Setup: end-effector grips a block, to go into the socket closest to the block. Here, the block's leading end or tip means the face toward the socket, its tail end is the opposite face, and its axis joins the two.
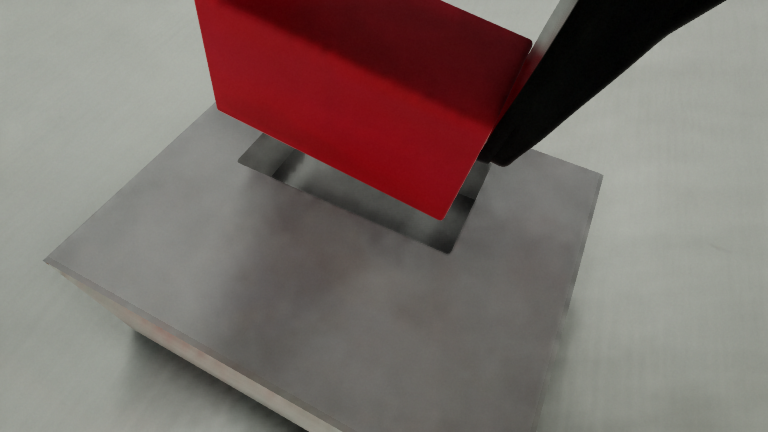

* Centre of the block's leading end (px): (354, 126)
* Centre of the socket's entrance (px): (365, 162)
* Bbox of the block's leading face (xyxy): [215, 47, 481, 223]
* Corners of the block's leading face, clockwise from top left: (215, 110), (284, 47), (481, 140), (441, 223)
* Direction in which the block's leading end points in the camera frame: [-0.17, 0.53, 0.83]
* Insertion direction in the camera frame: [-0.03, 0.56, 0.83]
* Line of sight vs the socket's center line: 41.3°
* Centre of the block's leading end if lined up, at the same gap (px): (365, 124)
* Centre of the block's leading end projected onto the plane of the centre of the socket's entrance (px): (356, 164)

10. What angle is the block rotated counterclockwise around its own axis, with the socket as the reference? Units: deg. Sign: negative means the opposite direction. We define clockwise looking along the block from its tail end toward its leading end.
0.8

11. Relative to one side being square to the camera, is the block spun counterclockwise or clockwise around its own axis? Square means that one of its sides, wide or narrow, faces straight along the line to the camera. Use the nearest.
Clockwise

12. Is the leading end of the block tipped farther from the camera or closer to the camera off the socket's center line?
Farther

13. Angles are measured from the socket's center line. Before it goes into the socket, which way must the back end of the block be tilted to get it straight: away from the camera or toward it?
The back end must be tilted 2.0° away from the camera.

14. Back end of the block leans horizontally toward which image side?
Right

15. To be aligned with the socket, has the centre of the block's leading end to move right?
Yes

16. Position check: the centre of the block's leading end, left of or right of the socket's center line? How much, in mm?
Left, 2.3 mm
